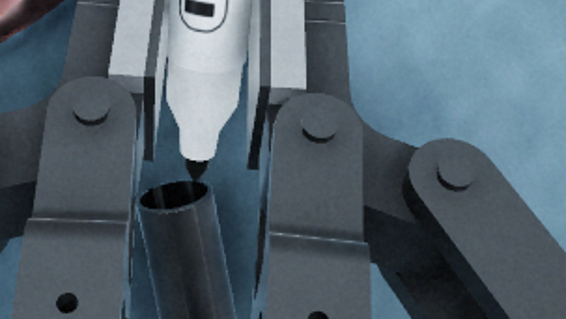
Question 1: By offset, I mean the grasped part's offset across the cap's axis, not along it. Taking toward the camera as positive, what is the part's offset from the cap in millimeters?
3 mm
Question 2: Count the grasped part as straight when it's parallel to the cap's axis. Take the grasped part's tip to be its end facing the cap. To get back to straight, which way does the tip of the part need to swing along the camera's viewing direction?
Toward the camera
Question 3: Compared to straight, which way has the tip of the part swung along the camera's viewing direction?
Away from the camera
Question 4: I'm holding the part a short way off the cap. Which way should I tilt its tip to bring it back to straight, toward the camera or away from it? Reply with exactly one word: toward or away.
toward
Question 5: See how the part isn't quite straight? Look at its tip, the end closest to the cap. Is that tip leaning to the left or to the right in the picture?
Left
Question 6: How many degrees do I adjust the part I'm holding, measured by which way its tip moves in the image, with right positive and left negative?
13°
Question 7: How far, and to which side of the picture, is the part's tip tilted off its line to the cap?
13° to the left
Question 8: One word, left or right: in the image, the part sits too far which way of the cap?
right
